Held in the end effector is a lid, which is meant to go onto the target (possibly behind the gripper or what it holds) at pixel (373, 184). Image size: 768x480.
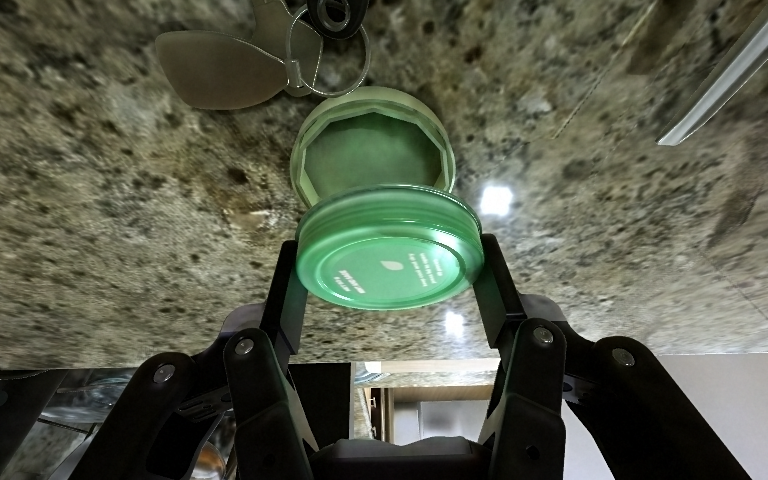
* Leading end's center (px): [388, 245]
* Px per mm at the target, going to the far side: 2.0
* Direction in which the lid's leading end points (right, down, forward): [-0.03, -0.83, 0.56]
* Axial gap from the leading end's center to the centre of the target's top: 0.0206 m
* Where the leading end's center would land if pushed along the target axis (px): [387, 211]
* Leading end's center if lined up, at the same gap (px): [373, 218]
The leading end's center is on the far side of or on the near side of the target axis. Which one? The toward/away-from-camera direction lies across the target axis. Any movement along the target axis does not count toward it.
Far side
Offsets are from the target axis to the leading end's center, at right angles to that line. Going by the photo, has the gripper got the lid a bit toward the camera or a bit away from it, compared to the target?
A bit away from the camera, 14.9 mm.
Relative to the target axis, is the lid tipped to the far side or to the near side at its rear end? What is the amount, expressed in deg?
Far side, 9°
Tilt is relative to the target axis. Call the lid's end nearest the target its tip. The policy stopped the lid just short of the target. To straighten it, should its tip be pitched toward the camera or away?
Its tip should be pitched away from the camera.
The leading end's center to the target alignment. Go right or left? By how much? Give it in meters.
Left, 0.0056 m
